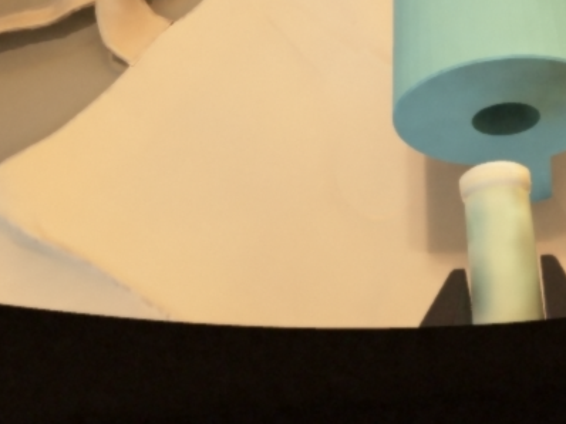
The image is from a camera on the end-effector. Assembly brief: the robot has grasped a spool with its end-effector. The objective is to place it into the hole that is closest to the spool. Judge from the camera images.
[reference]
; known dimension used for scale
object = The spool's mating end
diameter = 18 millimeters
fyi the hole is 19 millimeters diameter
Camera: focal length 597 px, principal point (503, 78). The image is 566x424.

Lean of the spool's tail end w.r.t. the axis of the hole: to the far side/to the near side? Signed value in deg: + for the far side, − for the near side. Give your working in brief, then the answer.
Leading end at (494, 174)
30 mm back along its center line: (506, 295)
If it were straight, that would be at (505, 296)
The difference has a component of 0.3 px to the near side
At about 0.96 px/mm, that's 0.3 / 0.96 = 0.3 mm
Its tail end leans asin(0.3 / 30) = 1° that way, so its leading end points to the far side
=> -1

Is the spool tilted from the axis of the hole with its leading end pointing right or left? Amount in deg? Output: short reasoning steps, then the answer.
Leading end at (494, 174)
30 mm back along its center line: (506, 295)
If it were straight, that would be at (505, 296)
The difference has a component of 1.0 px right
At about 4.35 px/mm, that's 1.0 / 4.35 = 0.2 mm
Its tail end leans asin(0.2 / 30) = 0° that way
=> 0°

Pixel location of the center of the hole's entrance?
(506, 119)

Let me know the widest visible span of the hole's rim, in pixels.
69 px

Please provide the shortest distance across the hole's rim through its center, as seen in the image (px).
32 px

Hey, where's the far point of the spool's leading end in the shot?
(496, 188)

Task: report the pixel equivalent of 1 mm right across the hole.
3.6

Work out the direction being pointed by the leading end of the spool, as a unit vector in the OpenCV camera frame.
[-0.10, -0.84, 0.54]

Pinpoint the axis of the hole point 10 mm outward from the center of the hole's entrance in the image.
(509, 153)

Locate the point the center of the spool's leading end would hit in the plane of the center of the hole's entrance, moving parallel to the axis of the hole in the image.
(489, 117)
